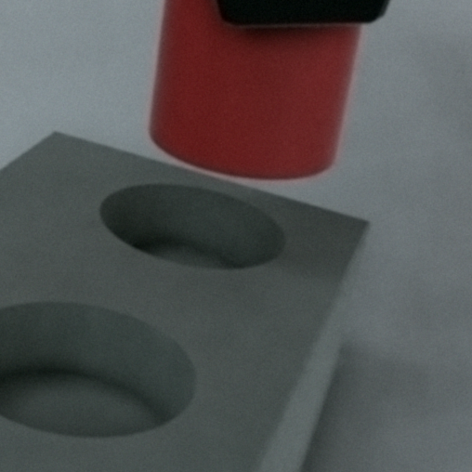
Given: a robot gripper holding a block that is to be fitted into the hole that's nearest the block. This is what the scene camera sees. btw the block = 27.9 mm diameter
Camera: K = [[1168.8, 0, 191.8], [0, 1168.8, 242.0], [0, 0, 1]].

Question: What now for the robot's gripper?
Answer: Swing the block's back end 3° to the right, pivoting on its leading end. Shift the block 5 mm to the left and 2 mm away from the viewer. Then push it straight in.
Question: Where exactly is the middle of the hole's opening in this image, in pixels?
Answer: x=193, y=223
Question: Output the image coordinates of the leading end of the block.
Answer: x=242, y=145
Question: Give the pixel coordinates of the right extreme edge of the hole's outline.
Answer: x=286, y=242
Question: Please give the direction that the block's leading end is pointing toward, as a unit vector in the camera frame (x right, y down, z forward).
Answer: [-0.13, 0.90, 0.42]
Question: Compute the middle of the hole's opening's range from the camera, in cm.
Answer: 17.9 cm
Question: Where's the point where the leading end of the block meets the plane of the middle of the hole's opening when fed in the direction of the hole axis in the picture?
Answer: x=223, y=234
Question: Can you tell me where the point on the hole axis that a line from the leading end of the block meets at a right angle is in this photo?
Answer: x=211, y=134
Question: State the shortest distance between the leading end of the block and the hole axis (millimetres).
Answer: 5 mm
